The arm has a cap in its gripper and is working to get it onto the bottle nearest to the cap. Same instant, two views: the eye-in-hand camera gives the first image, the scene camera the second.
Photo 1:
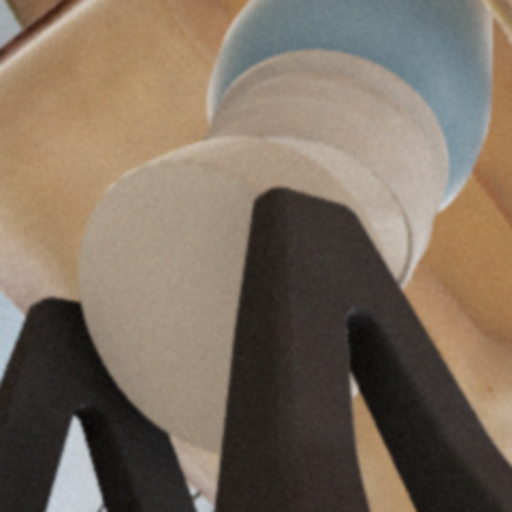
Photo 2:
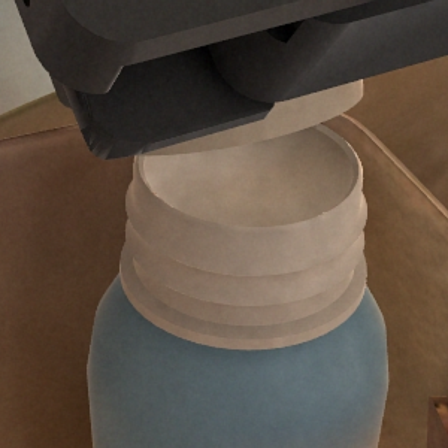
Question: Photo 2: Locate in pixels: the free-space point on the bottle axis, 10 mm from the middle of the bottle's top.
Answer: (252, 107)

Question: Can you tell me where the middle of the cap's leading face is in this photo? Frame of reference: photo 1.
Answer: (256, 280)

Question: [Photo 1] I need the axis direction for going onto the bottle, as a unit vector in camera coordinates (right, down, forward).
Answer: [0.33, -0.42, 0.84]

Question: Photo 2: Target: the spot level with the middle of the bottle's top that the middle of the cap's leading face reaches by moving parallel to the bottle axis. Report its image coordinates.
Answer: (225, 165)

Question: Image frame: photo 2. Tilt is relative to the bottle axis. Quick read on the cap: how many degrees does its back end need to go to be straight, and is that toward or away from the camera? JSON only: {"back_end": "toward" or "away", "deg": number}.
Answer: {"back_end": "toward", "deg": 18}

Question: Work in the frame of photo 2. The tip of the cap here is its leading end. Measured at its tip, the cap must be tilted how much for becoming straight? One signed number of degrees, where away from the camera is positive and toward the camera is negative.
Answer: +18°

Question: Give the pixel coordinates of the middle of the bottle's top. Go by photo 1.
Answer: (296, 236)

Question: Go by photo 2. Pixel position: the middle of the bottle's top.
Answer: (249, 164)

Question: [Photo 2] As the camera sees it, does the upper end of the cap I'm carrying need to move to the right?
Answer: Yes

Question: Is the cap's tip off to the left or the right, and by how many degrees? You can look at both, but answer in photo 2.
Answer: The right, 13°

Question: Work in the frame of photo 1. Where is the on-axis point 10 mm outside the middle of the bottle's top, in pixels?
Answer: (278, 280)

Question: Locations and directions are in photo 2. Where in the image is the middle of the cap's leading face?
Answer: (227, 114)

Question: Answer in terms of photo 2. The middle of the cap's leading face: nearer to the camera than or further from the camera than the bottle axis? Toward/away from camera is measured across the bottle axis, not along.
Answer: nearer

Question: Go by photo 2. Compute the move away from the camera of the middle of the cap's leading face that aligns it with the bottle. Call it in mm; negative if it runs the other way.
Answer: 0.8

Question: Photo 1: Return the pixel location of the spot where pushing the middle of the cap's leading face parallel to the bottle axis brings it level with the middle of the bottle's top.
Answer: (273, 241)

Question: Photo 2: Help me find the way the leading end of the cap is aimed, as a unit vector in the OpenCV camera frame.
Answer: [0.16, 0.93, 0.34]

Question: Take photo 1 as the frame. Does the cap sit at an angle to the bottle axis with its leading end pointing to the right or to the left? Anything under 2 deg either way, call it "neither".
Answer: right

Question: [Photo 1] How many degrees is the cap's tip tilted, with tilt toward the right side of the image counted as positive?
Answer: 20°
